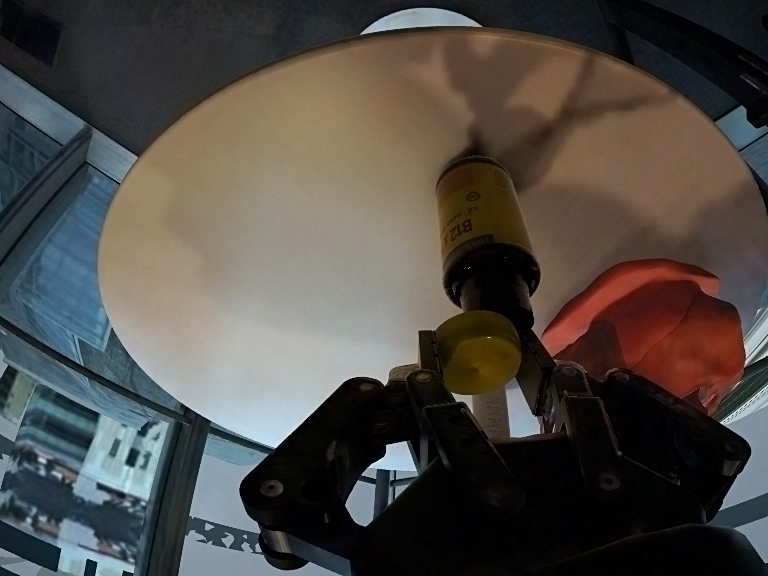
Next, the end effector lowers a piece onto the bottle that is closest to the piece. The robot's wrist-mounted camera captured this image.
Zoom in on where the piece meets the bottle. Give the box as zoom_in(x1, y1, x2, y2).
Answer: zoom_in(350, 230, 580, 460)
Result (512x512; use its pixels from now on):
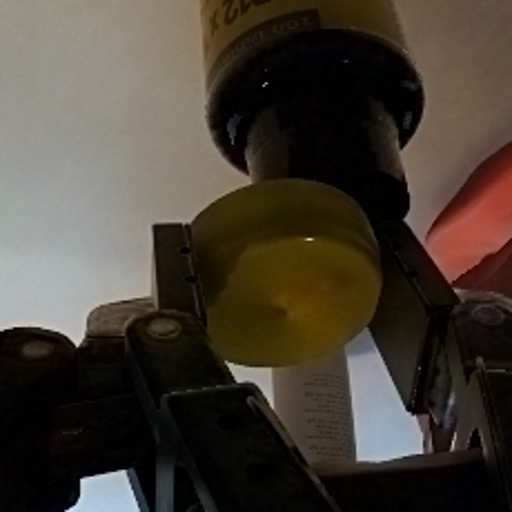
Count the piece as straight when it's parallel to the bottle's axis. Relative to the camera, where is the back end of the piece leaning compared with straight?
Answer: Toward the camera
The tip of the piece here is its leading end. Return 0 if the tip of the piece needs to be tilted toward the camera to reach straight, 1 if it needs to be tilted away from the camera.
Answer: 0
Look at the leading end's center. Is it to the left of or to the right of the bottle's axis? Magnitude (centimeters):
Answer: Left, 1.27 cm
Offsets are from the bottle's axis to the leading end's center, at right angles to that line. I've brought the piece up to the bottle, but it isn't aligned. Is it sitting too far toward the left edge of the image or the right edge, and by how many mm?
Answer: The left edge, 12.7 mm
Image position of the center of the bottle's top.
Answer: (333, 214)
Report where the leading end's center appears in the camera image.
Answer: (274, 254)
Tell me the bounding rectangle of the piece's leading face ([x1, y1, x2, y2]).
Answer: [176, 178, 371, 319]
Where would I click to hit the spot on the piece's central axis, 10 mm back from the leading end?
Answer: (282, 291)
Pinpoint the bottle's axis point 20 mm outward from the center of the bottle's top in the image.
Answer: (344, 301)
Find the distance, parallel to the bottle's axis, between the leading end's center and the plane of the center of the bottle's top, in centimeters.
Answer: 0.79 cm
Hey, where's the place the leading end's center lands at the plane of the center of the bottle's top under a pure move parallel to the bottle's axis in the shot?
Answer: (271, 221)
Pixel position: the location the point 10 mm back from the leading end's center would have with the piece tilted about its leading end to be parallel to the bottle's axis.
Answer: (278, 298)
